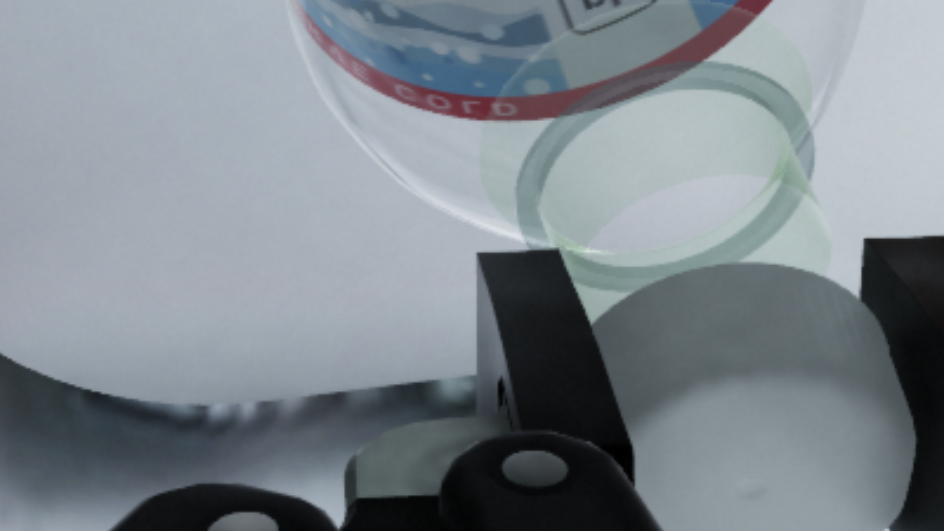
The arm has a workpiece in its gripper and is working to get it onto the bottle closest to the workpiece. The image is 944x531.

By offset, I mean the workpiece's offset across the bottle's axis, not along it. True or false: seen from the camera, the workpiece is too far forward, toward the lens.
True
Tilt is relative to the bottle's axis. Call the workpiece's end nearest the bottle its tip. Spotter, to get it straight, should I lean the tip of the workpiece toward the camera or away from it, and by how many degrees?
Toward the camera, 7°
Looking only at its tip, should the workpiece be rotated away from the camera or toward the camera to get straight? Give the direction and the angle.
Toward the camera, 7°
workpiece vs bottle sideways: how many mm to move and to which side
1.6 mm, right
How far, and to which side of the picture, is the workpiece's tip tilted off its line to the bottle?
4° to the right
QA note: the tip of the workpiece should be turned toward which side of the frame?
Left
